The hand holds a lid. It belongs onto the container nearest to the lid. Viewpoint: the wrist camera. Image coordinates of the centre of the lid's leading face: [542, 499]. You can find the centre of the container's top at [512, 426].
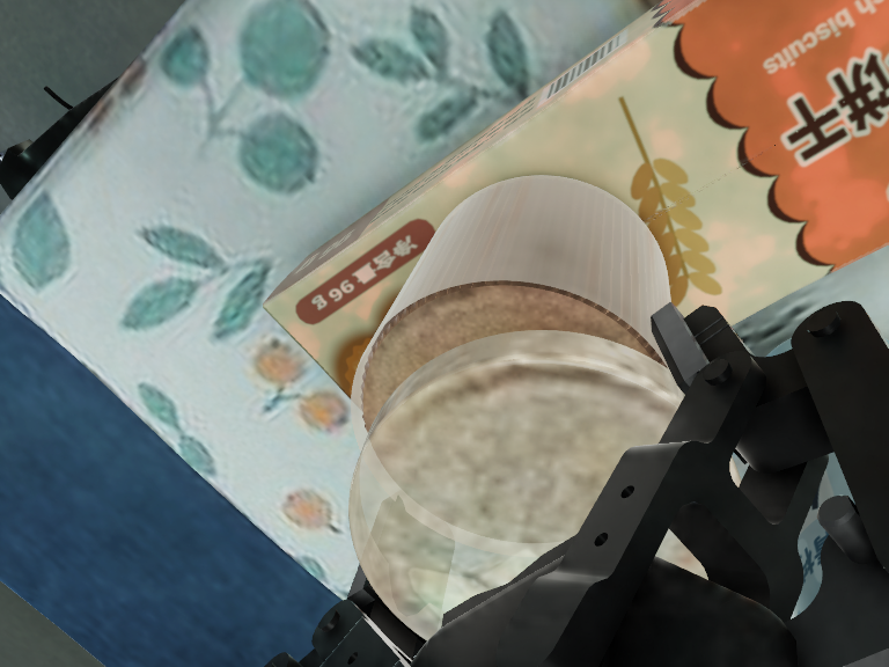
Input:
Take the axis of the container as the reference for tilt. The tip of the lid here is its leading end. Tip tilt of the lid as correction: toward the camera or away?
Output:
As correction, the tip should be tilted 6° toward the camera.
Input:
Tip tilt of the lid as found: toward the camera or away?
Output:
As found, the tip is tilted 6° away from the camera.
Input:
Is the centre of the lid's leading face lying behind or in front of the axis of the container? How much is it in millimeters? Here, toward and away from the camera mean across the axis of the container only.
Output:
behind, 5.6 mm
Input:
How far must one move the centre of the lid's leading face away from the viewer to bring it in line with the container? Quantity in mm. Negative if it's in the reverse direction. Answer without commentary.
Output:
-5.6
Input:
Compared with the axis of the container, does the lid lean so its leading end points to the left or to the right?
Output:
left
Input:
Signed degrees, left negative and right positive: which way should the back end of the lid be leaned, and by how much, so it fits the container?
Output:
-4°
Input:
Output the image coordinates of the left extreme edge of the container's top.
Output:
[359, 396]
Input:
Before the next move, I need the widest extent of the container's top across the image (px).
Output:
319 px
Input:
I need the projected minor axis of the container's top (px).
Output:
256 px
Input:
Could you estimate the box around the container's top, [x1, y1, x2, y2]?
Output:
[361, 283, 676, 544]
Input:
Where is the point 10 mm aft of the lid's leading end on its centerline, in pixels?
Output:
[541, 528]
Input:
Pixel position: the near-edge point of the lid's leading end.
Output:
[573, 332]
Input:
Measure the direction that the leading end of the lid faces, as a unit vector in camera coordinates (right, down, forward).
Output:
[0.12, -0.41, 0.90]
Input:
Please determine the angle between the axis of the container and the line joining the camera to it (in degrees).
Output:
37 degrees
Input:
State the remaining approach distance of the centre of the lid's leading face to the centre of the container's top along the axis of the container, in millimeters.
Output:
16.6 mm
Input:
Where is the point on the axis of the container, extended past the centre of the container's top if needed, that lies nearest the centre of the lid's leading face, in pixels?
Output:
[502, 471]
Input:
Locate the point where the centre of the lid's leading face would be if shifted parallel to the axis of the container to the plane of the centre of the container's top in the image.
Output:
[548, 453]
